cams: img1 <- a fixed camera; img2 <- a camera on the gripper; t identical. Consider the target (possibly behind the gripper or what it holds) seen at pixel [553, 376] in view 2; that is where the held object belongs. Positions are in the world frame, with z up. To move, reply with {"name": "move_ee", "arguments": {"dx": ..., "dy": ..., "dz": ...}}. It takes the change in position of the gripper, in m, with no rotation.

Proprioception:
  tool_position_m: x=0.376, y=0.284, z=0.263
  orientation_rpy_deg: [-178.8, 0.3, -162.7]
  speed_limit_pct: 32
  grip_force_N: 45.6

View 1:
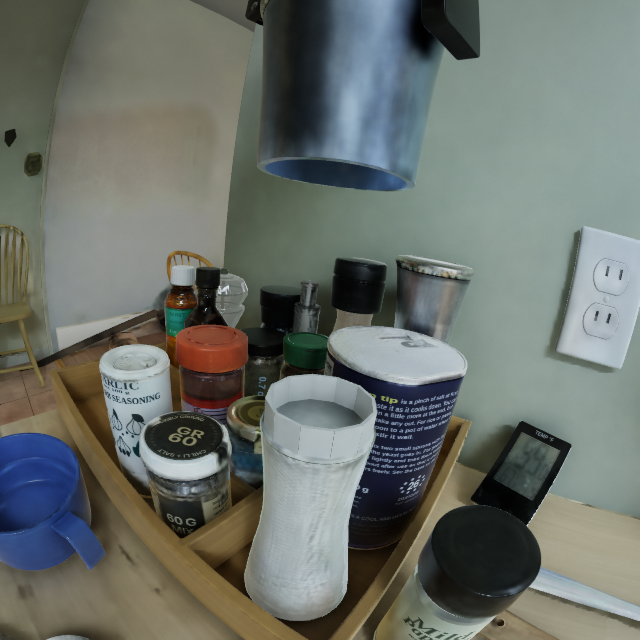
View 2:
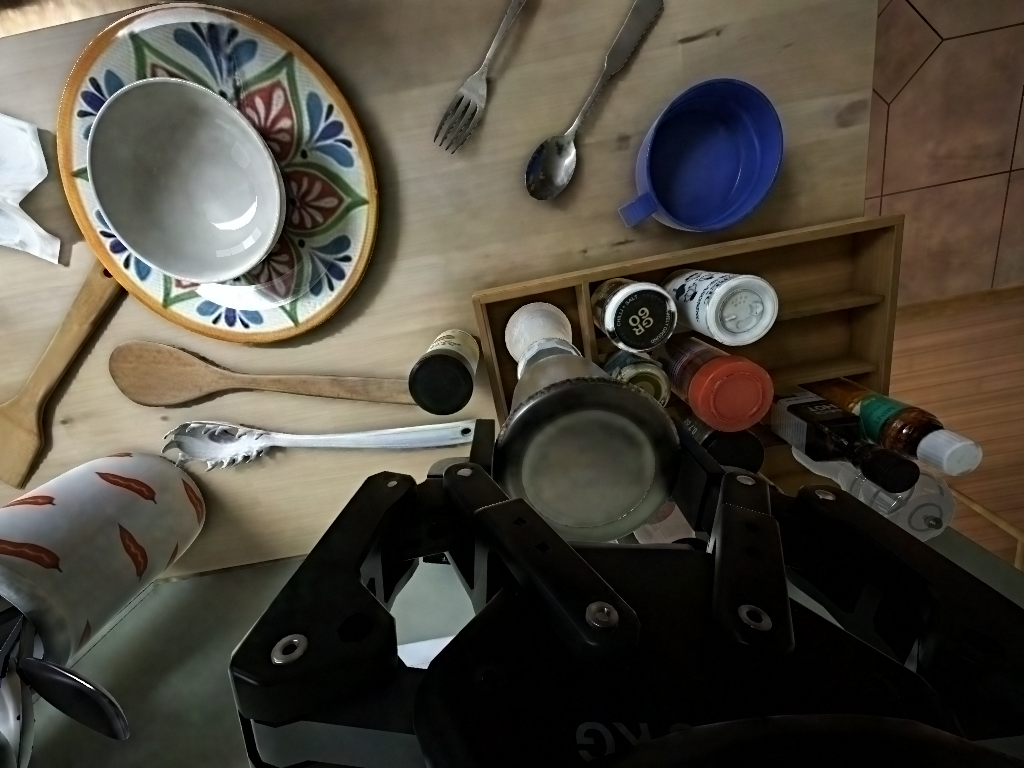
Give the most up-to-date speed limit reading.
32%
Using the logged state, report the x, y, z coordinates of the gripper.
x=0.376, y=0.284, z=0.263
